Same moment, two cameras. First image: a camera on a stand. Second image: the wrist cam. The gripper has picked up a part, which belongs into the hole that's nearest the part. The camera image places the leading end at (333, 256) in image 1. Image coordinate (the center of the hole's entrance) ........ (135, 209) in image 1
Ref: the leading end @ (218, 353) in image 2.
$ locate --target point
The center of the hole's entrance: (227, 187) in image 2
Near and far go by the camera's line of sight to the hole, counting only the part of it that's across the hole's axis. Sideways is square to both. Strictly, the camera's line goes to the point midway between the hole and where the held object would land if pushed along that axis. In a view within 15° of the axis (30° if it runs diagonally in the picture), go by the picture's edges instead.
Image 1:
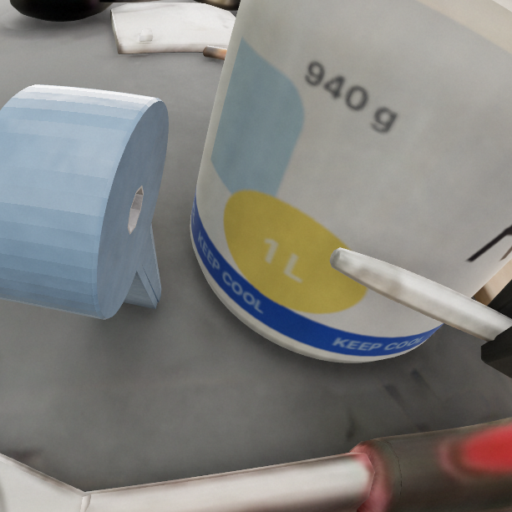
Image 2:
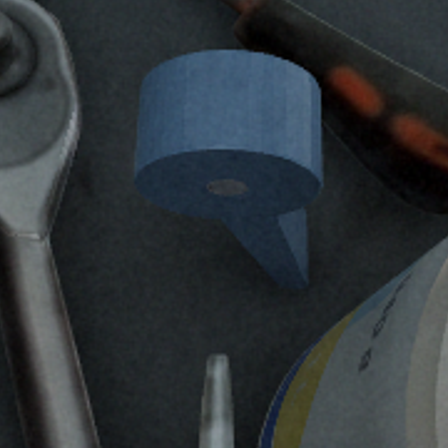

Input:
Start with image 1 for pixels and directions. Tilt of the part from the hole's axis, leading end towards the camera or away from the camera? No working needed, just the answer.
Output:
Towards
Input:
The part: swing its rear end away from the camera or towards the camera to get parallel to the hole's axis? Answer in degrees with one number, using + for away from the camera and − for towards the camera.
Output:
-8
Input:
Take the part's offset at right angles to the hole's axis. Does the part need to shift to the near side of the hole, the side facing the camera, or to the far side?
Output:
far
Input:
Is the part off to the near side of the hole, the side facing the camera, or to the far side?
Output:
near
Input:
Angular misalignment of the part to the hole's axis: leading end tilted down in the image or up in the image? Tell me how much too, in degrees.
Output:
5° up
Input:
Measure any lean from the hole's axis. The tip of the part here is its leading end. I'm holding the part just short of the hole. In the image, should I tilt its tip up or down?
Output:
Down
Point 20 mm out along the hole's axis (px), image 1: (249, 235)
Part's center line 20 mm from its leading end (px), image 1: (423, 296)
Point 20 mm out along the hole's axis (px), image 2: (224, 281)
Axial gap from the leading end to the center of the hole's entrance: 34.6 mm
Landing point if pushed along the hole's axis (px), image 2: (223, 184)
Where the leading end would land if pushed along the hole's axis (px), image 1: (134, 206)
